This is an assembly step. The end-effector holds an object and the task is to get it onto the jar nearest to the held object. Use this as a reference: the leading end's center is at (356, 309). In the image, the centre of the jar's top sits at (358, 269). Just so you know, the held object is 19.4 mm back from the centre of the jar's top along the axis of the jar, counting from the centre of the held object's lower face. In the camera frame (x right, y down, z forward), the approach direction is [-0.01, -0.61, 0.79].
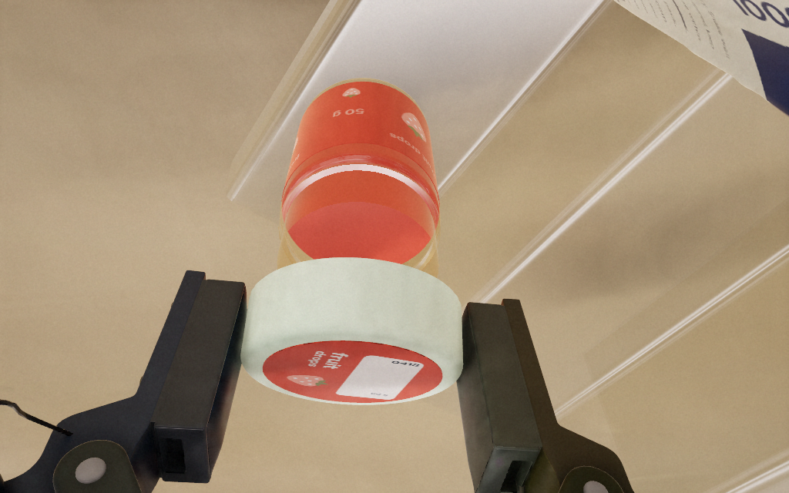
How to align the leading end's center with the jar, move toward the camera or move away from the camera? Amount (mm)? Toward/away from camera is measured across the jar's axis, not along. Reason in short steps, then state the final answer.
Leading end at (356, 309), jar at (358, 269)
Gap along the axis ≈ 19.4 mm
Pushed straight on, it lands at (359, 263)
Its miss has a component of 6.3 px toward the camera
Scale that way ≈ 2.63 px/mm
Offset = 6.3 / 2.63 = 2.4 mm
=> 2.4 mm away
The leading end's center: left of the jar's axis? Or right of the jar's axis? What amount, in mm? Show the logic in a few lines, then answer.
Leading end at (356, 309), jar at (358, 269)
Gap along the axis ≈ 19.4 mm
Pushed straight on, it lands at (359, 263)
Its miss has a component of 0.4 px right
Scale that way ≈ 3.43 px/mm
Offset = 0.4 / 3.43 = 0.1 mm
=> 0.1 mm right
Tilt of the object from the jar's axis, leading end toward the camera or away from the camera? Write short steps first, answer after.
Leading end at (356, 309)
10 mm back along its center line: (354, 345)
If it were straight, that would be at (354, 338)
The difference has a component of 9.4 px away from the camera
At about 2.72 px/mm, that's 9.4 / 2.72 = 3.5 mm
Its back end leans asin(3.5 / 10) = 20° that way, so its leading end points toward the camera
=> Toward
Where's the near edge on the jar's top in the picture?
(362, 201)
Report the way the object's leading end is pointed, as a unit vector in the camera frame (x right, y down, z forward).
[0.02, -0.85, 0.53]
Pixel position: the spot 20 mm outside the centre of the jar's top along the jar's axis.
(355, 318)
